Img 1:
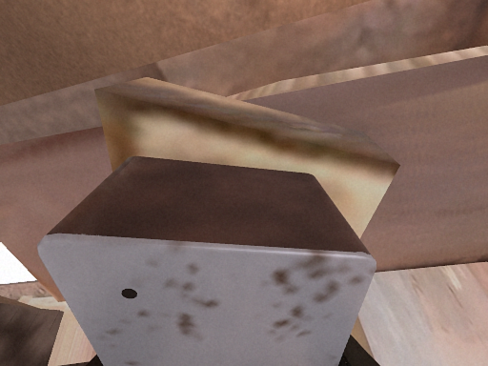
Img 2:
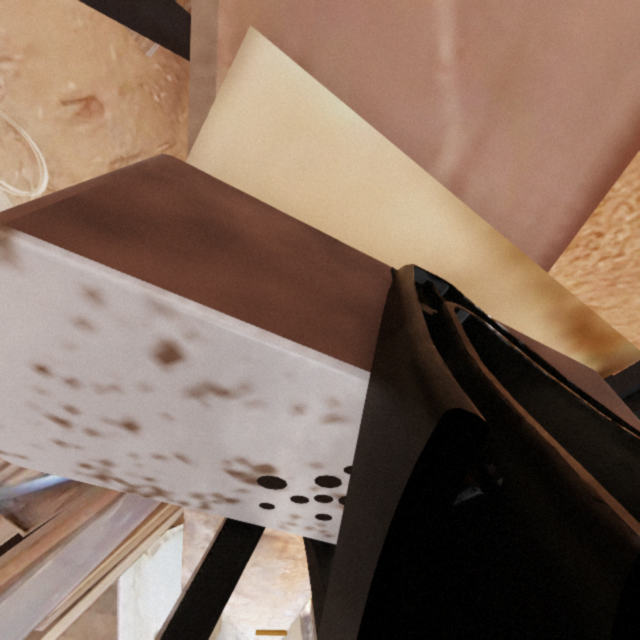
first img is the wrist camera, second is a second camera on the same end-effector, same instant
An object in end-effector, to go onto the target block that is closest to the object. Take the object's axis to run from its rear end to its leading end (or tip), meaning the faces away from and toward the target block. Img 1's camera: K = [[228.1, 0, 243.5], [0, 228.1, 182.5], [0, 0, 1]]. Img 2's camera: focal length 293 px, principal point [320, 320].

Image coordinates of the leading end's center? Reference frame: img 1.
[229, 292]
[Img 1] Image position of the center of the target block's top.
[232, 267]
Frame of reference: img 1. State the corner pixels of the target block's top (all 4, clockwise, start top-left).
[94, 94], [413, 140], [298, 351], [143, 328]
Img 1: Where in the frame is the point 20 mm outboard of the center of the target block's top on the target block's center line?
[225, 309]
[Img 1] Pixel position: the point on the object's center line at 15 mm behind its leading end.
[228, 327]
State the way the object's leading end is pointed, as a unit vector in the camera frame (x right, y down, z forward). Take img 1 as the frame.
[-0.05, -0.47, 0.88]
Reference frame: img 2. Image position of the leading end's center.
[349, 358]
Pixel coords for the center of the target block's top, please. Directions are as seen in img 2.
[360, 345]
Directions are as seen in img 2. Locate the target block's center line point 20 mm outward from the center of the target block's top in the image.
[364, 389]
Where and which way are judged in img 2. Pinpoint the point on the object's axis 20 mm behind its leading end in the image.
[350, 420]
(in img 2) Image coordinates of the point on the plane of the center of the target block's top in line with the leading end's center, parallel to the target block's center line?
[349, 339]
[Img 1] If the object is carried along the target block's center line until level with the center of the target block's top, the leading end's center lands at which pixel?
[231, 273]
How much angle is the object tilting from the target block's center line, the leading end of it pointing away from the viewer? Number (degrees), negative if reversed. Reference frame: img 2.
-8
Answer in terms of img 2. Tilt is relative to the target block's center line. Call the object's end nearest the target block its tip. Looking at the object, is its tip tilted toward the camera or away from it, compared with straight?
toward
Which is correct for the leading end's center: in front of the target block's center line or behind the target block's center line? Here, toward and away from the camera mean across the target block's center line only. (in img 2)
In front
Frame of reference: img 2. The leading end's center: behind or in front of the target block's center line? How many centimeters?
0.26 cm in front
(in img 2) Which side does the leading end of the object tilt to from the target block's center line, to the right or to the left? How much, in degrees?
1° right
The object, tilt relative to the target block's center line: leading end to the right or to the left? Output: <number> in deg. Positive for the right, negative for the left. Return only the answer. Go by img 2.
+1
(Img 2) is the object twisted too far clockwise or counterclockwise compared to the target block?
counterclockwise
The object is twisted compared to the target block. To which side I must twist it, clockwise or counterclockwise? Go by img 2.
Clockwise
